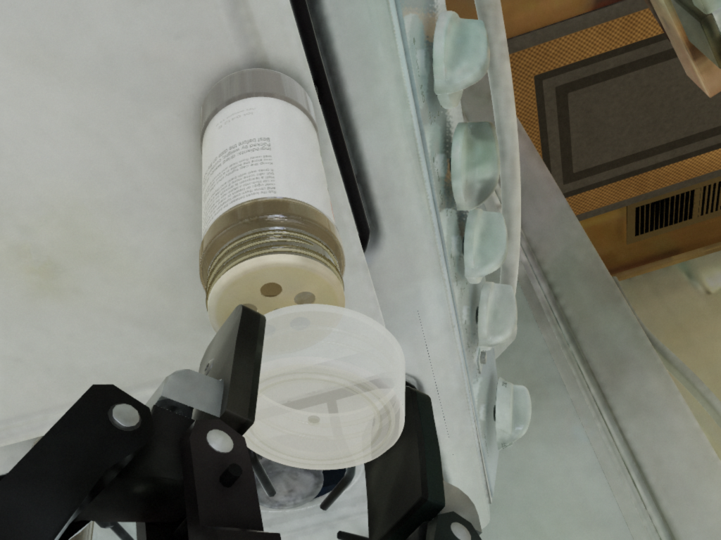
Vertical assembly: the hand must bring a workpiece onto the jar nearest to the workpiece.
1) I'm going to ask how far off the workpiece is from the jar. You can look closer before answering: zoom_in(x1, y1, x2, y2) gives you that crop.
zoom_in(110, 90, 480, 460)
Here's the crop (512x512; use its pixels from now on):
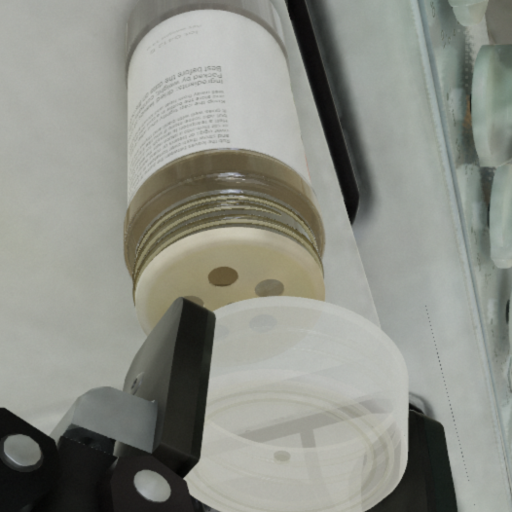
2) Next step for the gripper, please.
Tilt the workpiece's rear end 11.4° right, pivoting on its leading end. Shift the workpiece 9.7 mm left and 5.4 mm to the far side. Then guide it straight on.
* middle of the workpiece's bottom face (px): (290, 378)
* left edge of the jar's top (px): (135, 319)
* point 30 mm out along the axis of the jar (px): (243, 422)
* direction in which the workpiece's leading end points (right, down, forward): [0.05, -0.67, 0.74]
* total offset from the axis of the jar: 11.1 mm
